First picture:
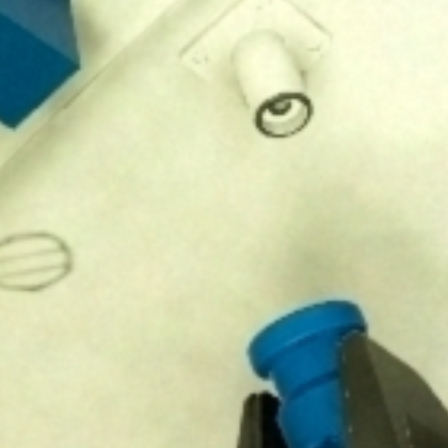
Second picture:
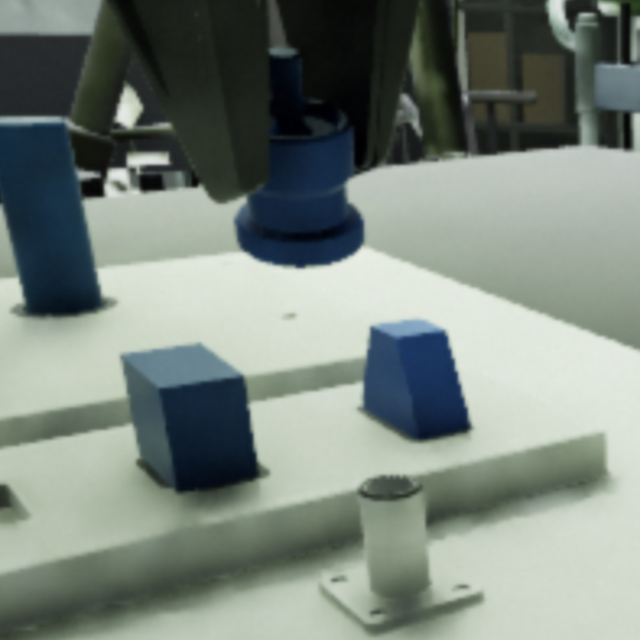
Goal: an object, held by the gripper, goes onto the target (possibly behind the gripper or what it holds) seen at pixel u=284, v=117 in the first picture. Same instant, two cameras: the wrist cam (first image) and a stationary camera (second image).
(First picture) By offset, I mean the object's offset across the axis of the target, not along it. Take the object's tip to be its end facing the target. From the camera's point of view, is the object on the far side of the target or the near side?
The far side

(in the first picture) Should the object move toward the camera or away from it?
toward

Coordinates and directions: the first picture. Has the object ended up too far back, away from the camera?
Yes

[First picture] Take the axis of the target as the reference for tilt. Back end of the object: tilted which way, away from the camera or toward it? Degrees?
Away from the camera, 15.0°

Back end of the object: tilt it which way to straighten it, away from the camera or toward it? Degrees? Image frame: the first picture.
Toward the camera, 15.0°

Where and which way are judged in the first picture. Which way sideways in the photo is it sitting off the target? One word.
left

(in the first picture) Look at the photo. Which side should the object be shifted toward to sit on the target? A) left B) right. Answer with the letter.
B
